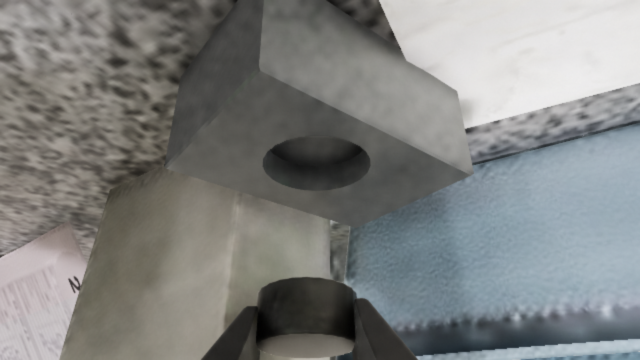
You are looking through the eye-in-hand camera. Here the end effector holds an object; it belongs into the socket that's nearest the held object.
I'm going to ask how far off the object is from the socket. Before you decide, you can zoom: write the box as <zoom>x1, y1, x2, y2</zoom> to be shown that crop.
<zoom>130, 30, 460, 360</zoom>
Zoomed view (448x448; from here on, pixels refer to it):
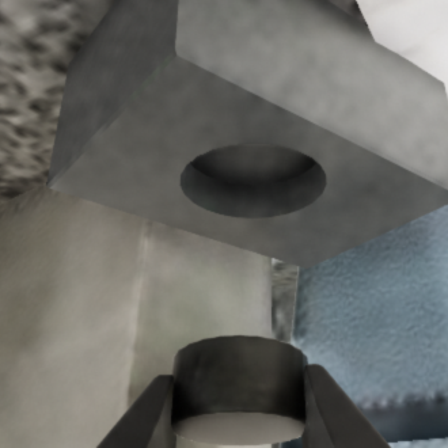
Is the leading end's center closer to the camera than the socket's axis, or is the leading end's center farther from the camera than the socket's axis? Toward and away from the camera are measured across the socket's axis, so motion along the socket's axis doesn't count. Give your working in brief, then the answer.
Leading end at (240, 359), socket at (253, 184)
Gap along the axis ≈ 28.5 mm
Pushed straight in, it lands at (241, 224)
Its miss has a component of 39.6 px farther from the camera
Scale that way ≈ 2.39 px/mm
Offset = 39.6 / 2.39 = 16.6 mm
So: farther
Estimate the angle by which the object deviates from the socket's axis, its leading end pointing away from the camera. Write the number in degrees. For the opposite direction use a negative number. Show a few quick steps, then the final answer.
If it were straight, the object would be seen about 76° from end-on
It's seen about 70° from end-on
Its back end leans 76 - 70 = 6° closer to the camera, so its leading end points farther from the camera
So: 6
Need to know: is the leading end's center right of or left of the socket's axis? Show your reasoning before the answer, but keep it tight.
Leading end at (240, 359), socket at (253, 184)
Gap along the axis ≈ 28.5 mm
Pushed straight in, it lands at (241, 224)
Its miss has a component of 12.4 px left
Scale that way ≈ 5.0 px/mm
Offset = 12.4 / 5.0 = 2.5 mm
So: left
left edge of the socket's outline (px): (180, 184)
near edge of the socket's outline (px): (254, 143)
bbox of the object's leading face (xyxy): [172, 333, 308, 380]
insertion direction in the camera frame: [-0.01, -0.88, 0.48]
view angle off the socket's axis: 59°
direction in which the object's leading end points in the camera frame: [0.00, -0.83, 0.56]
